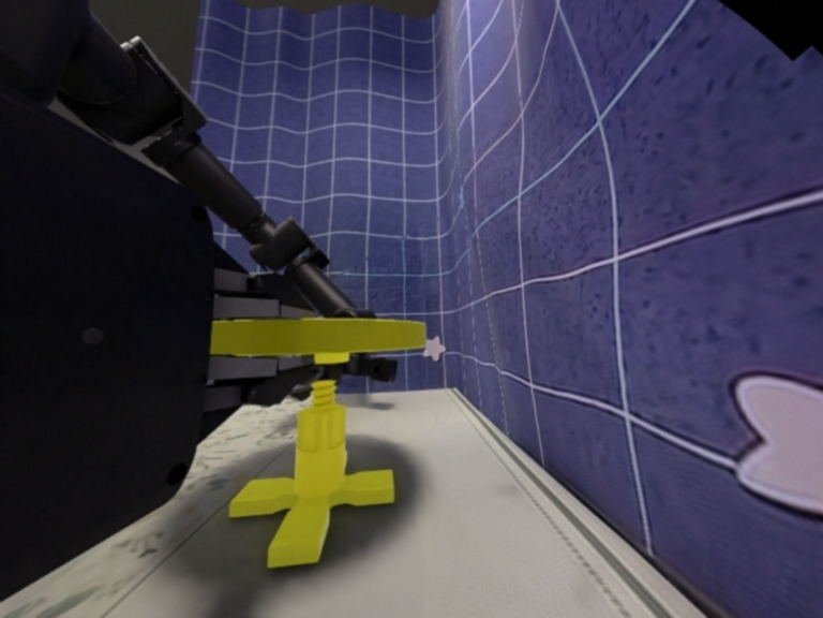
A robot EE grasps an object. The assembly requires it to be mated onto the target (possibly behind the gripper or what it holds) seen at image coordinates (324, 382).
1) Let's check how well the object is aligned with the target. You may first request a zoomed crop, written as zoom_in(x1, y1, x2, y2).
zoom_in(260, 300, 370, 410)
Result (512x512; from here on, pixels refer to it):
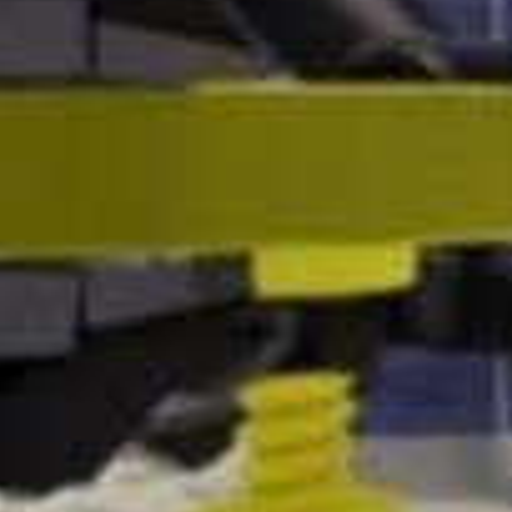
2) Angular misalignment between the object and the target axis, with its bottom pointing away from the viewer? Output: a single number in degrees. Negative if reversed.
0
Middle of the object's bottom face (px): (311, 287)
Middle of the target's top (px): (298, 382)
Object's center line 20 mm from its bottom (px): (313, 189)
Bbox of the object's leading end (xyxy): [201, 277, 414, 297]
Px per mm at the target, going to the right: 5.4
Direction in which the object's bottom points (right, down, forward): [0.02, 0.99, -0.12]
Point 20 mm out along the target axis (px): (302, 279)
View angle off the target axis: 81°
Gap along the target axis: 17.8 mm
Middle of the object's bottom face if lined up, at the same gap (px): (302, 290)
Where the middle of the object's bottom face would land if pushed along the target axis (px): (307, 375)
